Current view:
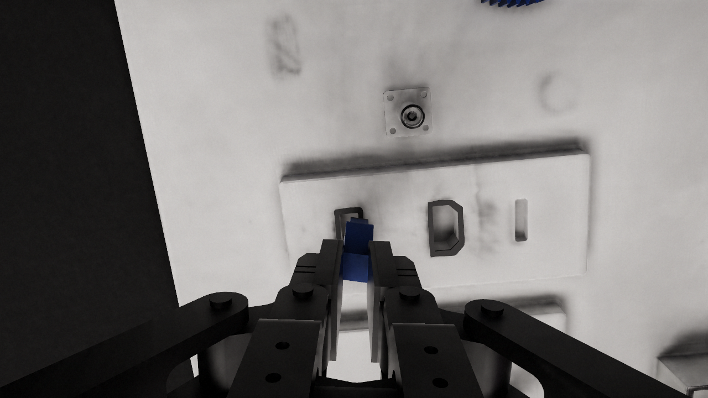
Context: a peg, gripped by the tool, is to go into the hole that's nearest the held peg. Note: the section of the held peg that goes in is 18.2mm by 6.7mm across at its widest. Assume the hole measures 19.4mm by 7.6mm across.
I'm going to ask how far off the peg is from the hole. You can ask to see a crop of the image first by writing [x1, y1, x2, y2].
[300, 180, 400, 280]
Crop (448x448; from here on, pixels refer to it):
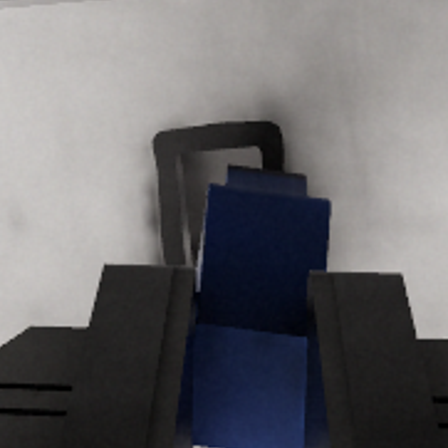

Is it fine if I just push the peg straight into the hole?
No. Roll the peg 13° anticlockwise, as seen from its tail end. Move the peg 2.1 mm to the left. Then guide it straight in.
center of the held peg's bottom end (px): (252, 271)
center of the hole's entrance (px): (227, 255)
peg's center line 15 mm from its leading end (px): (250, 336)
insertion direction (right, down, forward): [0.00, -0.27, 0.96]
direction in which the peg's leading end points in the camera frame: [0.01, -0.26, 0.97]
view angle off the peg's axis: 20°
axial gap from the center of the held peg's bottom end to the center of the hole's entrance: 3.8 mm
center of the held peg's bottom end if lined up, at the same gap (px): (227, 270)
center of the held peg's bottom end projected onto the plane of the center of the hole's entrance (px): (251, 256)
